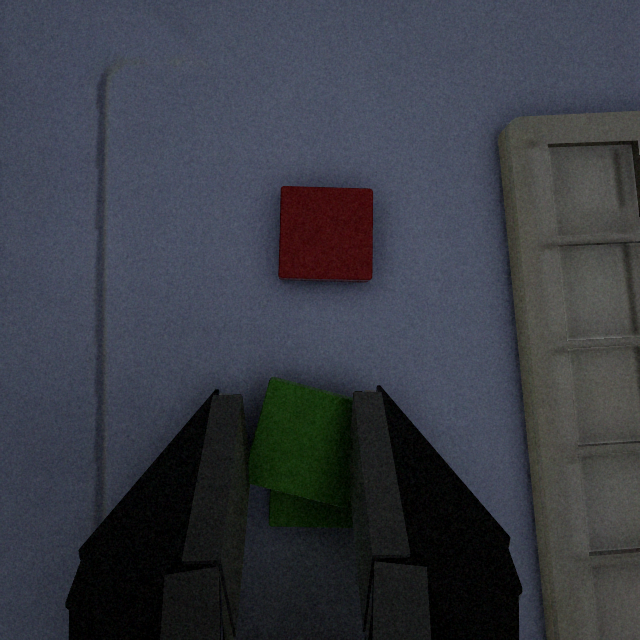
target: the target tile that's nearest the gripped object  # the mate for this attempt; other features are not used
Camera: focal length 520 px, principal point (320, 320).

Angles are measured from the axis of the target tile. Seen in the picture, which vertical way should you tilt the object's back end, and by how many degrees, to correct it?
Up, 13°

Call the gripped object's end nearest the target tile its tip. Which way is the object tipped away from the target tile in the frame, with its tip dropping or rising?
rising

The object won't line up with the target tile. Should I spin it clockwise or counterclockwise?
Spin it 13° counterclockwise.

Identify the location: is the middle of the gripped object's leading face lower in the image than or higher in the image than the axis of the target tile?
Higher

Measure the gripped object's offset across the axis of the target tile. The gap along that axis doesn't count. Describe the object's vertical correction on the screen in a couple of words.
Move it down

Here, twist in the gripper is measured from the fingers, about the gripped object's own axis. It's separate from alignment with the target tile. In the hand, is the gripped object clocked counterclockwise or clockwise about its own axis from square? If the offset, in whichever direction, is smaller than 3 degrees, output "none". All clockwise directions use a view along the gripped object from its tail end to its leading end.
Clockwise

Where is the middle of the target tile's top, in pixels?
(318, 478)

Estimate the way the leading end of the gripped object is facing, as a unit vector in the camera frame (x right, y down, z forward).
[-0.02, -0.15, 0.99]

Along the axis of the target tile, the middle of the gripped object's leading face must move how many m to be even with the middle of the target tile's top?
Unclear when looking along the axis: roughly 0.0090 to 0.0250 m. A side view would help.

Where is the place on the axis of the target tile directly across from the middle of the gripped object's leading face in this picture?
(321, 494)

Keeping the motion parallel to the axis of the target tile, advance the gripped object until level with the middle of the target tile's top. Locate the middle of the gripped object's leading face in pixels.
(307, 430)
